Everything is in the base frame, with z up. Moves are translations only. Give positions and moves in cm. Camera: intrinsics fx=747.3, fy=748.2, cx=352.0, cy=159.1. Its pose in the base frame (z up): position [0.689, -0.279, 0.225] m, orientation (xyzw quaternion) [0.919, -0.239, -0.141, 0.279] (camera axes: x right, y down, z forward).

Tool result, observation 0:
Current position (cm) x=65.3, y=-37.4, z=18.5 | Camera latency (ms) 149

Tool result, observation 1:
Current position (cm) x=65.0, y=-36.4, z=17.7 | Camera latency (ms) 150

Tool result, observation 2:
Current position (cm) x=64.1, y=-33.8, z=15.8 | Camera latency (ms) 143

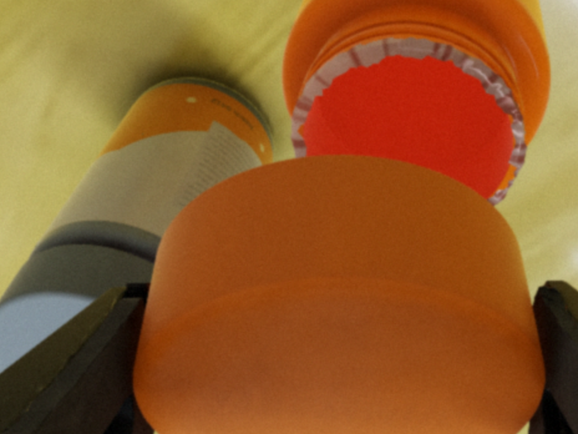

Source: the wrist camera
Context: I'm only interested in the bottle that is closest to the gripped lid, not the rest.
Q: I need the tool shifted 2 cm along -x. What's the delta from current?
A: x=-2.0, y=0.0, z=0.0
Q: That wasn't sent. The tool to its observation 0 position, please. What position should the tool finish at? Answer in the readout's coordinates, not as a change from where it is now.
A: x=65.3, y=-37.4, z=18.5
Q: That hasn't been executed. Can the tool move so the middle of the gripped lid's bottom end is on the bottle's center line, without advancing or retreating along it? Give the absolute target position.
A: x=64.8, y=-34.0, z=15.8
